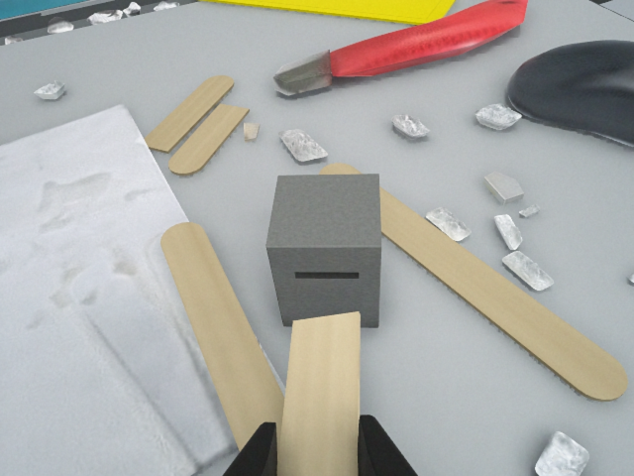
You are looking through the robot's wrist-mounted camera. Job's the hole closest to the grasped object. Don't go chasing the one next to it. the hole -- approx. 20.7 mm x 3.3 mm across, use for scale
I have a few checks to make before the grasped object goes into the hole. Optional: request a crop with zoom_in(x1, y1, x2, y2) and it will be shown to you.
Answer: zoom_in(180, 126, 530, 476)
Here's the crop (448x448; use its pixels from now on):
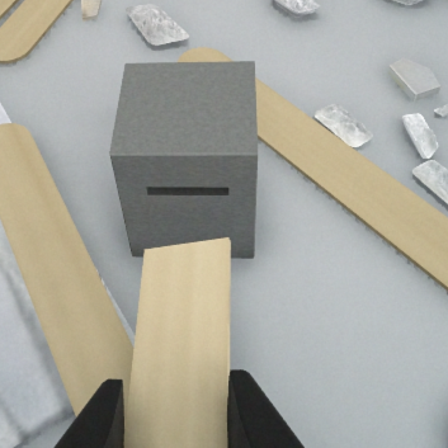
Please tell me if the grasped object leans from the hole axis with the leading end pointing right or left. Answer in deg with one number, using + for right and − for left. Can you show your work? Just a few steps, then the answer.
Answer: Leading end at (186, 245)
30 mm back along its center line: (178, 385)
If it were straight, that would be at (178, 383)
The difference has a component of 0.2 px right
At about 5.46 px/mm, that's 0.2 / 5.46 = 0.0 mm
Its rear end leans asin(0.0 / 30) = 0° that way
Answer: 0
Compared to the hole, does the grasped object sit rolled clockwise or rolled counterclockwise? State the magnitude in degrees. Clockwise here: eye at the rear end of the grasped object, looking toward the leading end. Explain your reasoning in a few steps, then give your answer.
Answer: Across its leading end, its midline runs from (145, 251) to (229, 239)
Matched to the hole, that would run from (142, 244) to (231, 246)
So it's rolled about 16° counterclockwise
Answer: 16° counterclockwise
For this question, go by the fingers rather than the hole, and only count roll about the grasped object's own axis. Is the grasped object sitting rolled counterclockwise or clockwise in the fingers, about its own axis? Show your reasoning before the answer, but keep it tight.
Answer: Across its leading end, its midline runs from (145, 251) to (229, 239)
Square in the fingers, that would run from (142, 243) to (231, 247)
So it's rolled about 20° counterclockwise
Answer: counterclockwise
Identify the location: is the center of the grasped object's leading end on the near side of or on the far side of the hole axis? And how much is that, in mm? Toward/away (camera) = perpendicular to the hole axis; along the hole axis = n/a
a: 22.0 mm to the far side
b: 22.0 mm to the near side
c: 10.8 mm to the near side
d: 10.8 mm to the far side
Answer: c
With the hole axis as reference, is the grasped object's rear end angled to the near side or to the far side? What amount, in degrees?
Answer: 1° to the far side
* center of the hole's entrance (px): (187, 191)
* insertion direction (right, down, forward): [0.06, -0.73, 0.68]
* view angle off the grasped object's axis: 58°
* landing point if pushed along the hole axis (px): (191, 163)
